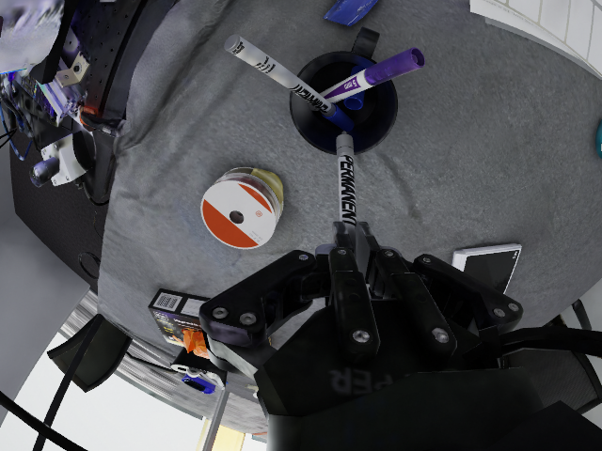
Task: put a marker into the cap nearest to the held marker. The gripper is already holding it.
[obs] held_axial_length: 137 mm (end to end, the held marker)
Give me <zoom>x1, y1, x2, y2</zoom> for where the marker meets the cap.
<zoom>260, 60, 390, 190</zoom>
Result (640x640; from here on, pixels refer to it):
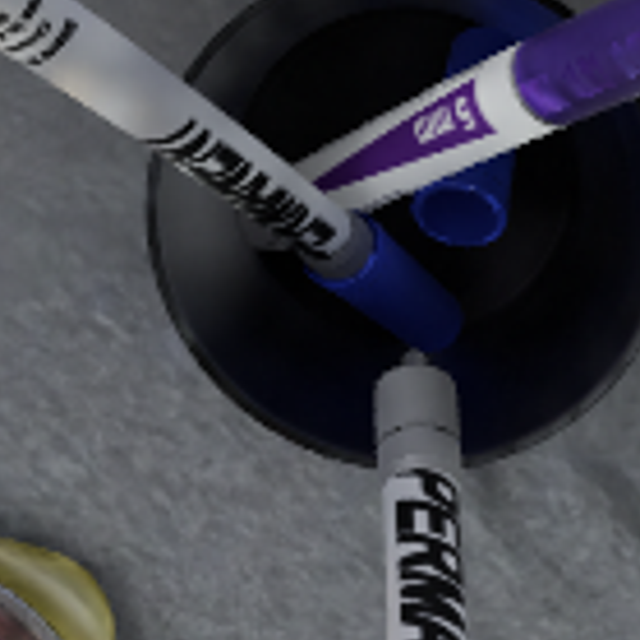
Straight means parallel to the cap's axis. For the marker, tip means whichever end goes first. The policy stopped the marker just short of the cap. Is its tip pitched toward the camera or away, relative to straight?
Its tip is pitched away from the camera.
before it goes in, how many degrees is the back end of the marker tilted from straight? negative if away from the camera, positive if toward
+4°
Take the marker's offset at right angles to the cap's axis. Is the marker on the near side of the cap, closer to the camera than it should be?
Yes
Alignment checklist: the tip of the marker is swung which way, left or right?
left
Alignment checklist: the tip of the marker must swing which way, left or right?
right
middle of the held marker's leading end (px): [413, 352]
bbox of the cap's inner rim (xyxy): [419, 188, 498, 242]
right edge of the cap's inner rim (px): [498, 225]
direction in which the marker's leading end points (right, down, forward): [0.04, -0.94, 0.34]
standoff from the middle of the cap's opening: 0.0355 m
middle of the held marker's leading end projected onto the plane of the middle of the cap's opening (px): [446, 195]
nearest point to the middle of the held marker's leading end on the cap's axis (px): [427, 372]
